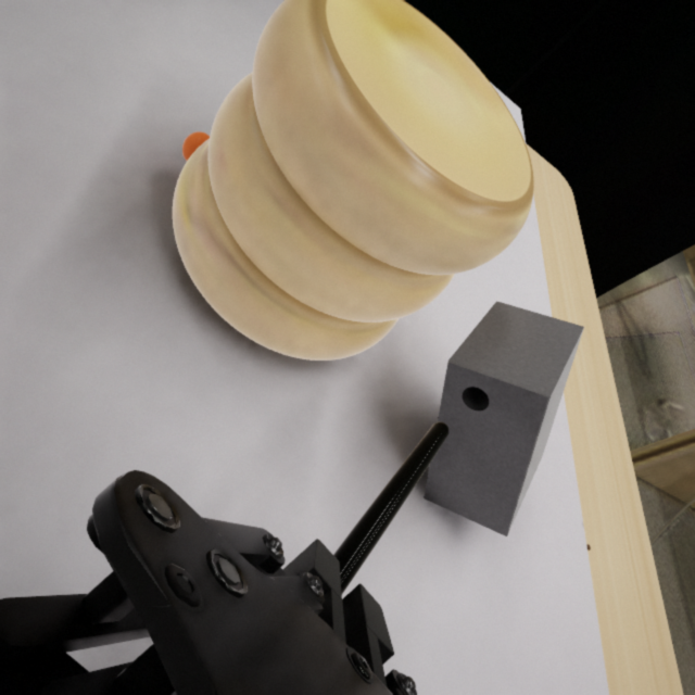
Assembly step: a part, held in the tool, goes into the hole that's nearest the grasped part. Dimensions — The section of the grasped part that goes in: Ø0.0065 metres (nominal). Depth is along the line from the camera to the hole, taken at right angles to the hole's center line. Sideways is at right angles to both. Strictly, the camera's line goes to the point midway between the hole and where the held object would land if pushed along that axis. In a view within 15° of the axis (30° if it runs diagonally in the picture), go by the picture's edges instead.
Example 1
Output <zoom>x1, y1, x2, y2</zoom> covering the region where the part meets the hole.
<zoom>380, 340, 550, 510</zoom>
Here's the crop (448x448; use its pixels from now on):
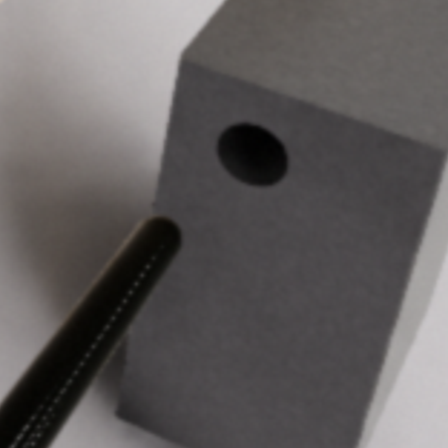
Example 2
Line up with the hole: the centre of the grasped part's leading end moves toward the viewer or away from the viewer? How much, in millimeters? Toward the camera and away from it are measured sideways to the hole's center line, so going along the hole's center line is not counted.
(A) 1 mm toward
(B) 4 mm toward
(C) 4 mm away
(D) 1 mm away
C
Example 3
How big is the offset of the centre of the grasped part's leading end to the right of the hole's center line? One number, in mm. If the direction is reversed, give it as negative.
-4
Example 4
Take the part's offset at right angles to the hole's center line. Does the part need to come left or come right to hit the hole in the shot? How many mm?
Right, 4 mm
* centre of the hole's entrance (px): x=252, y=155
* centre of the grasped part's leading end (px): x=167, y=226
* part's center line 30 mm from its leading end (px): x=55, y=383
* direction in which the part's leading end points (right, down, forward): [0.51, -0.44, 0.74]
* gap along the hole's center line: 25 mm
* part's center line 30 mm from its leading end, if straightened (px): x=55, y=385
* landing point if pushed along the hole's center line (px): x=241, y=121
